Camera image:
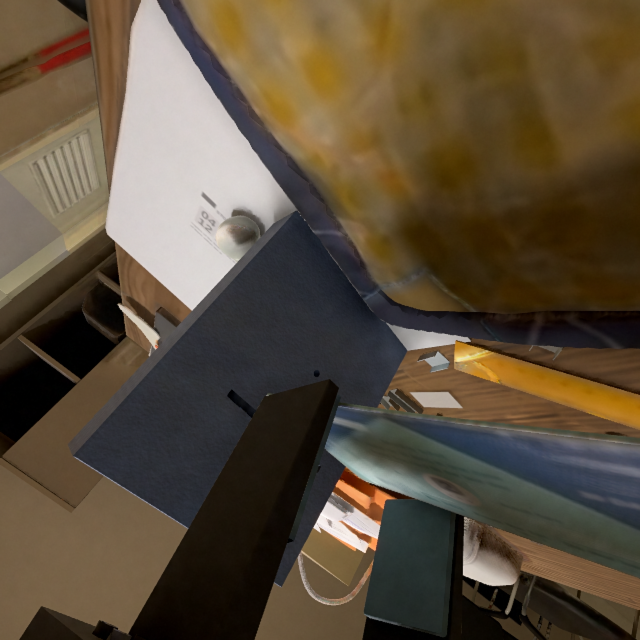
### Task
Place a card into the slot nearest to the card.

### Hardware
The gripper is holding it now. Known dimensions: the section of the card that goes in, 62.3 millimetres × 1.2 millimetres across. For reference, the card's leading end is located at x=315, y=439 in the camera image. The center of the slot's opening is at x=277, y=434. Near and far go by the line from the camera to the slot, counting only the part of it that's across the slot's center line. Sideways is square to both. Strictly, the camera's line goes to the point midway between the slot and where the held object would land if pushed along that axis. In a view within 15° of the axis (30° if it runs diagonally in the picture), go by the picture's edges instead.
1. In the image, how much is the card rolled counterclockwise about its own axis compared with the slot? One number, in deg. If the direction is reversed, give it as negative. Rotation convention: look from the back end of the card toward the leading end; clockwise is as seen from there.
1
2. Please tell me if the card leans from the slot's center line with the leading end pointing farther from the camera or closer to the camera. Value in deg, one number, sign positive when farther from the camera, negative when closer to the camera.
1
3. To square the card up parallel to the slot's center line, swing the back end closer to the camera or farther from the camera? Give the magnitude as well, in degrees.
1° farther
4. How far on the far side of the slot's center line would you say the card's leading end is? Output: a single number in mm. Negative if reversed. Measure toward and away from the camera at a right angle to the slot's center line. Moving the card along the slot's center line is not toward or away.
-2.4
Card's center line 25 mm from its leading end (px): x=356, y=450
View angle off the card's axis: 36°
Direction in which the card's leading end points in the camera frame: [-0.58, 0.09, 0.81]
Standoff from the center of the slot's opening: 33.4 mm
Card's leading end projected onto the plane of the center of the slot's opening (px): x=274, y=428
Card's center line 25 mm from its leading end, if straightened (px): x=357, y=451
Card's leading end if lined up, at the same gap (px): x=318, y=446
